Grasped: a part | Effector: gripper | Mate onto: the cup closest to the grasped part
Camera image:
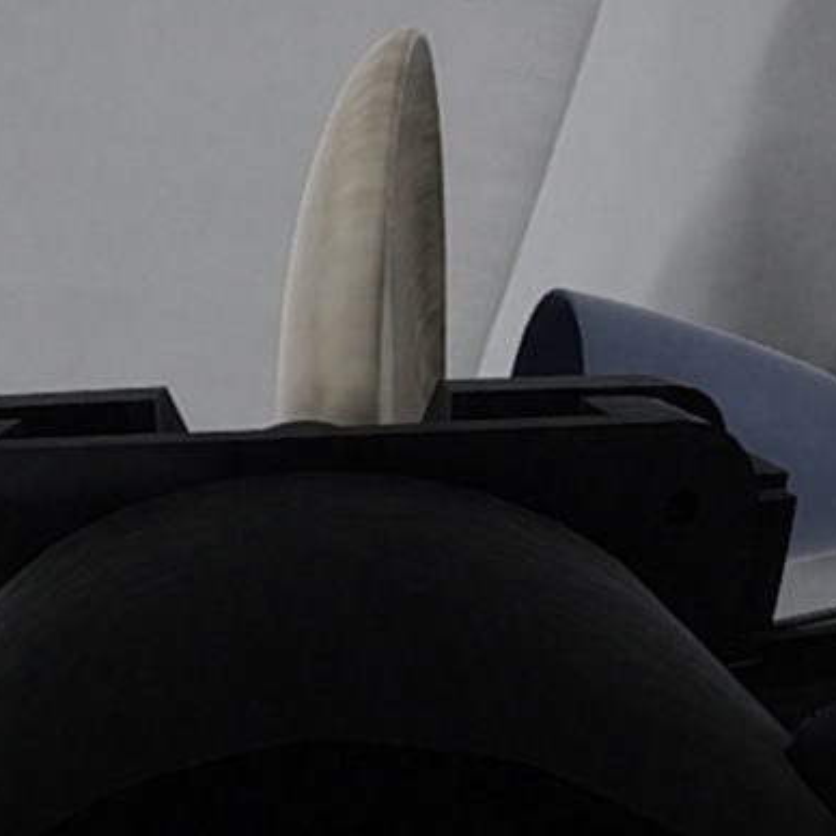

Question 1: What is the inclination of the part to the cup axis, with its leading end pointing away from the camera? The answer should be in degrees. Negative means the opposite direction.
-11.3

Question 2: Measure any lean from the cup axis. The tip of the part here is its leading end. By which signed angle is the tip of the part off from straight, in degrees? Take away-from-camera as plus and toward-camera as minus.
-11.3°

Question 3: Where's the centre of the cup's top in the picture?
[534, 429]

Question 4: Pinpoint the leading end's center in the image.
[429, 416]

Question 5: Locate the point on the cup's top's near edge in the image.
[584, 436]

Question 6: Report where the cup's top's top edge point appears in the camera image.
[550, 287]

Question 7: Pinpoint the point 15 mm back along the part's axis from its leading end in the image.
[373, 414]

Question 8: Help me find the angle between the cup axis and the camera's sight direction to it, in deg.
73.8 degrees

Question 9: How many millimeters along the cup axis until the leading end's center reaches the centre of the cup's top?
28.8 mm

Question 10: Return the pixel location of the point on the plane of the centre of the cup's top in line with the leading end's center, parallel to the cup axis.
[534, 429]

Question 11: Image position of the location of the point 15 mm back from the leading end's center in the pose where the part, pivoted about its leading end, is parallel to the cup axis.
[373, 408]
